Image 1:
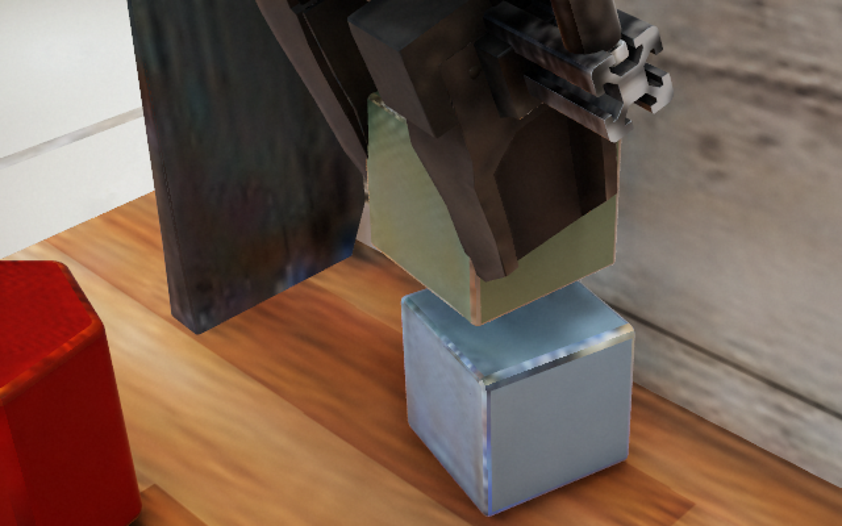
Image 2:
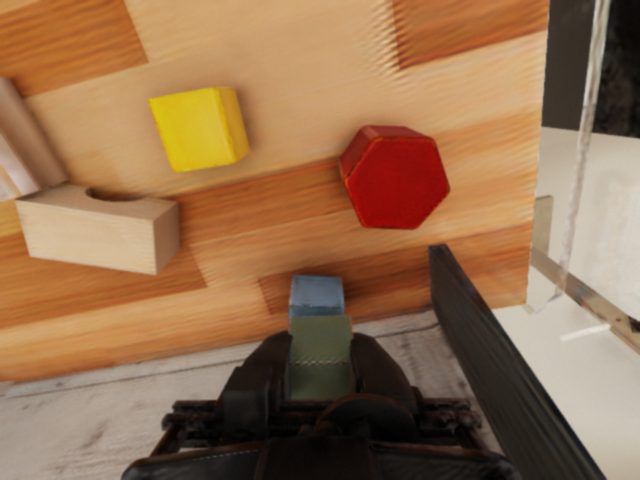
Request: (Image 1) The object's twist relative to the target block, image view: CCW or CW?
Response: CCW

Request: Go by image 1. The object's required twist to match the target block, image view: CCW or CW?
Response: CW

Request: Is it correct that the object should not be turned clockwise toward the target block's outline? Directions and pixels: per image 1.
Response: No

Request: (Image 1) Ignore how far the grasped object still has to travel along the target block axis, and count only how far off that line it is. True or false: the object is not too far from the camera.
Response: False

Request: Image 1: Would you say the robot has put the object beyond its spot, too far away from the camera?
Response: Yes

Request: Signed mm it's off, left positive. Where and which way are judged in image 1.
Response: 4 mm

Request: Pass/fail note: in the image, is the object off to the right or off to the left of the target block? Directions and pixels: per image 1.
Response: Off to the left

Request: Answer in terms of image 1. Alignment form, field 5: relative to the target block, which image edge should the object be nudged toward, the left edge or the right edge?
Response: Right edge
